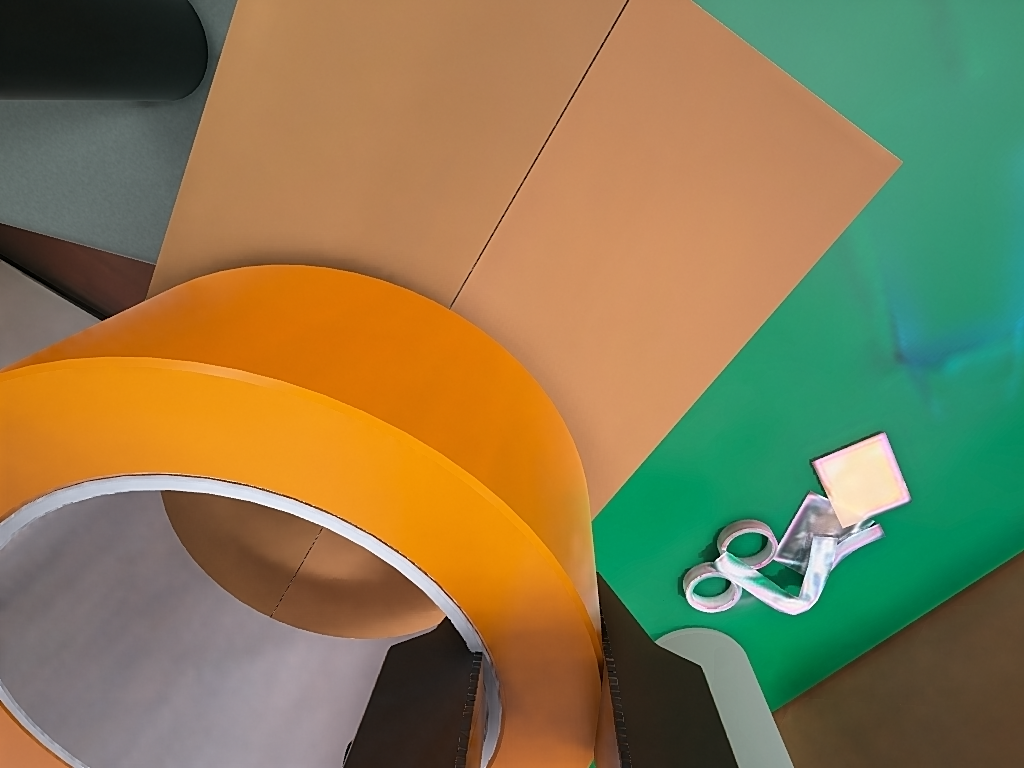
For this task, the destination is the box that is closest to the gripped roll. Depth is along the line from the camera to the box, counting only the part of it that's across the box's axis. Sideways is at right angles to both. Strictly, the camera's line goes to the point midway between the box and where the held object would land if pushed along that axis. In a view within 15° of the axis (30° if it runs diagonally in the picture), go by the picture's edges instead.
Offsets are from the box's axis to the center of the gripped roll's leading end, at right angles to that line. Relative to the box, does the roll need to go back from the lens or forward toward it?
Forward toward the lens, 7 mm.
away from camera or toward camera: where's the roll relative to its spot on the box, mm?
away from camera, 7 mm
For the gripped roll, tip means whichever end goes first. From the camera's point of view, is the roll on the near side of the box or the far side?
The far side.
